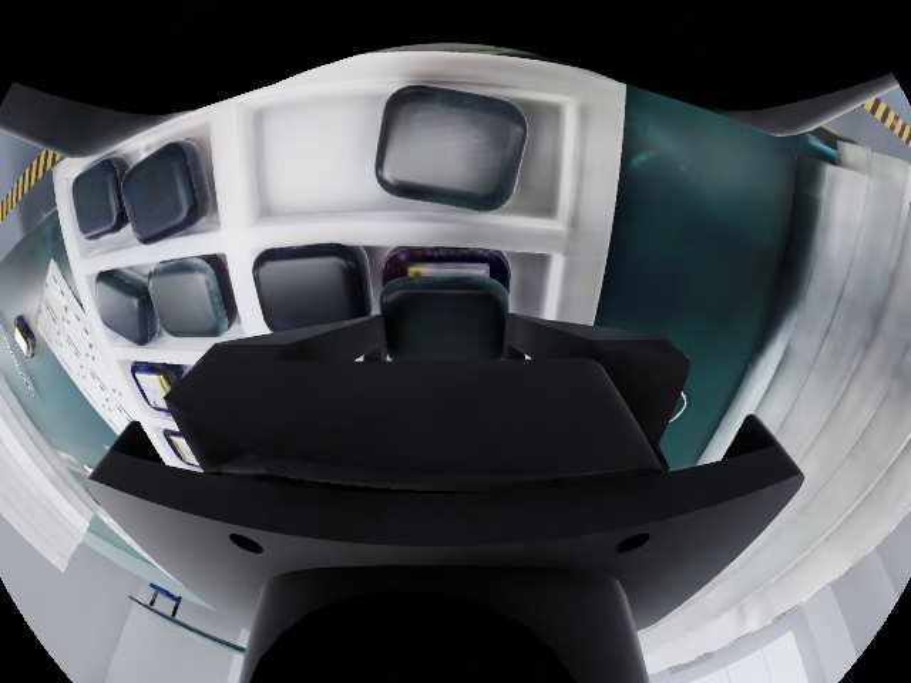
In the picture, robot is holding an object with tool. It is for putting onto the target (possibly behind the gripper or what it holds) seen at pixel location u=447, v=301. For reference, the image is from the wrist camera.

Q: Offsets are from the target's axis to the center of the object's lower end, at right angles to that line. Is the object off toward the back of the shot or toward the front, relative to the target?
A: Toward the back
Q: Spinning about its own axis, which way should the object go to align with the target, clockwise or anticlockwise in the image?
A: It should go clockwise.
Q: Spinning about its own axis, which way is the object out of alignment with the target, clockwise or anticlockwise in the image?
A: It's out anticlockwise.
